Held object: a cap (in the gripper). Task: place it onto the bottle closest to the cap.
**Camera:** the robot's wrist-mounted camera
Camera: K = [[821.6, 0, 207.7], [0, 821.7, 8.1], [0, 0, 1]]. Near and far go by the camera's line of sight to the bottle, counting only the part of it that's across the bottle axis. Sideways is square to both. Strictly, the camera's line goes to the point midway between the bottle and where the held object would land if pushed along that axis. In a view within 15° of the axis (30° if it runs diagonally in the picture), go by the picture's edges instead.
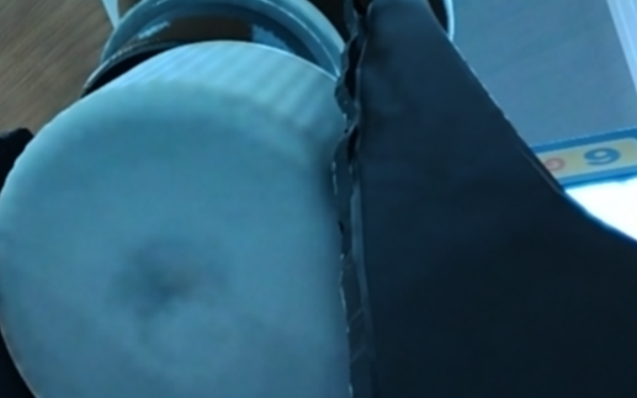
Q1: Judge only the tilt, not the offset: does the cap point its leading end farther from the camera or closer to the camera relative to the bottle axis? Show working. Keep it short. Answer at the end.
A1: Leading end at (233, 216)
10 mm back along its center line: (198, 267)
If it were straight, that would be at (203, 285)
The difference has a component of 12.5 px closer to the camera
At about 11.21 px/mm, that's 12.5 / 11.21 = 1.1 mm
Its tail end leans asin(1.1 / 10) = 6° that way, so its leading end points farther from the camera
So: Farther

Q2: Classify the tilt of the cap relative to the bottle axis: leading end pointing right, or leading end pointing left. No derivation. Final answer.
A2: Right

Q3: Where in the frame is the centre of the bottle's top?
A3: (185, 168)

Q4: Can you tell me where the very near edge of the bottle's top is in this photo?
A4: (241, 59)

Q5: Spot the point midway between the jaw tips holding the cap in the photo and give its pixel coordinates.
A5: (213, 113)

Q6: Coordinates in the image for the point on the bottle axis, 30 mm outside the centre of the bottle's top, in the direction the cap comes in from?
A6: (48, 392)

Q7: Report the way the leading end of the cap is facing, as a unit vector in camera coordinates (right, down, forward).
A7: [0.29, -0.13, 0.95]

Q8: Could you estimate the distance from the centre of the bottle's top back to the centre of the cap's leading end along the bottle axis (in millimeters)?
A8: 6.9

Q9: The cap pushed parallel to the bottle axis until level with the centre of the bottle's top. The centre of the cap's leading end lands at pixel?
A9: (250, 178)

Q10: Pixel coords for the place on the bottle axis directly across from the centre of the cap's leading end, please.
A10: (163, 204)

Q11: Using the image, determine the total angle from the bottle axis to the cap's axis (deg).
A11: 8
